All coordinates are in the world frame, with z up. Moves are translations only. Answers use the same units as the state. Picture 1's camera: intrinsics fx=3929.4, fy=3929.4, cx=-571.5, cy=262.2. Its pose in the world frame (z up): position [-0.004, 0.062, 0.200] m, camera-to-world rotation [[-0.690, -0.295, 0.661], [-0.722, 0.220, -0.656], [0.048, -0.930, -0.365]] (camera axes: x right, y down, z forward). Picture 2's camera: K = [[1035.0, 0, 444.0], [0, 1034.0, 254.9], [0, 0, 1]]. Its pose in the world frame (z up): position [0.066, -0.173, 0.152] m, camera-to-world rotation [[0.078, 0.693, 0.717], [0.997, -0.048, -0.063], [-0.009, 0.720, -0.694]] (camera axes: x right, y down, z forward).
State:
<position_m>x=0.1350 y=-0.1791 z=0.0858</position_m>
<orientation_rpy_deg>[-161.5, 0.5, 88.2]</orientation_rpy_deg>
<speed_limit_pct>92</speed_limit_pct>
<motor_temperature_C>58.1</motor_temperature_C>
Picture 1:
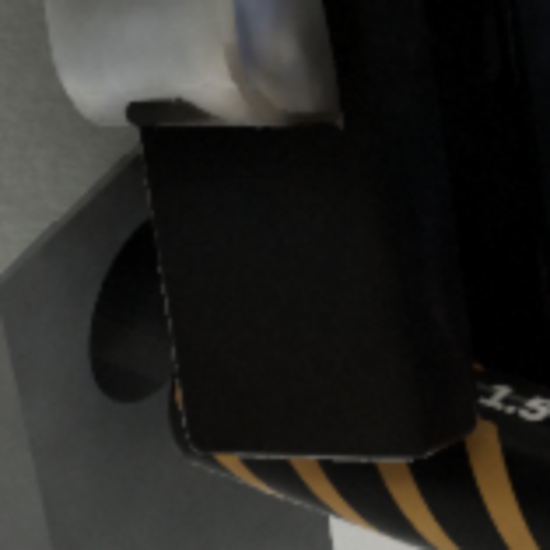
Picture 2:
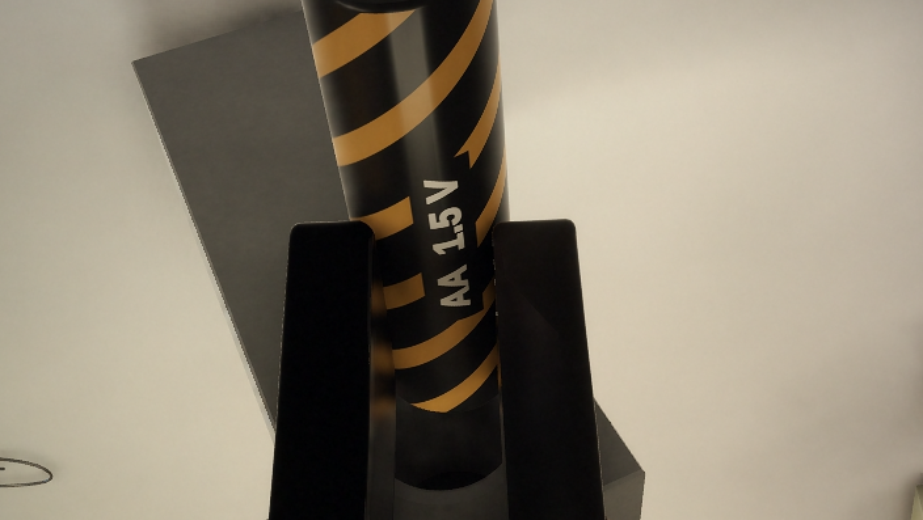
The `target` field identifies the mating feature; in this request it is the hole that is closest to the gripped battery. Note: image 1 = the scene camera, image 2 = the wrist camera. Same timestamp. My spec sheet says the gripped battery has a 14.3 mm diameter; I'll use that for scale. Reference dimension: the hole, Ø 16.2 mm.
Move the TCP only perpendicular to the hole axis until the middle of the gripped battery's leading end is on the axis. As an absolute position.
x=0.1350 y=-0.1805 z=0.0887
